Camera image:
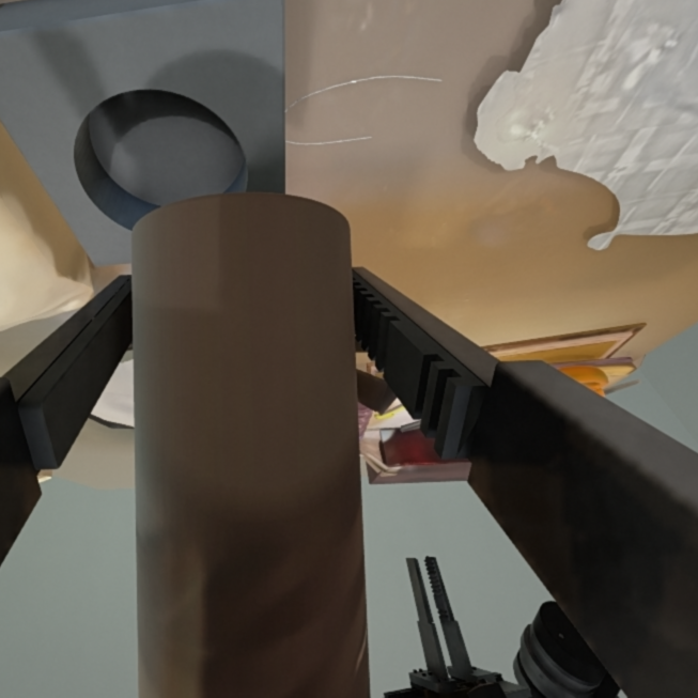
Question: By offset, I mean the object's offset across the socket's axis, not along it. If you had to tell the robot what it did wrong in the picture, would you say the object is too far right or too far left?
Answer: I'd say it's too far right.

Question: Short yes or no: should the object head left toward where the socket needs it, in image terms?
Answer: Yes

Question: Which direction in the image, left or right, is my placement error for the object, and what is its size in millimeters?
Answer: Right, 24 mm

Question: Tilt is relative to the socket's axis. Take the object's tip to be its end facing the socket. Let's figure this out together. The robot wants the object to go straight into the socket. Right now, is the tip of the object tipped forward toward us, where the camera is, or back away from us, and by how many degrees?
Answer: Forward toward us, 27 degrees.

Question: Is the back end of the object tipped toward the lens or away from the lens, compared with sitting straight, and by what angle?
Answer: Away from the lens, 27°

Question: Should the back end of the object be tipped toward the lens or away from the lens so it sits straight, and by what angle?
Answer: Toward the lens, 27°

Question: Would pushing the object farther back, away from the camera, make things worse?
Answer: No

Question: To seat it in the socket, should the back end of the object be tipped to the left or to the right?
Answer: left

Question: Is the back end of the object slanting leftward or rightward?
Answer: It slants rightward.

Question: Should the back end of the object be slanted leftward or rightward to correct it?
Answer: It should be slanted leftward.
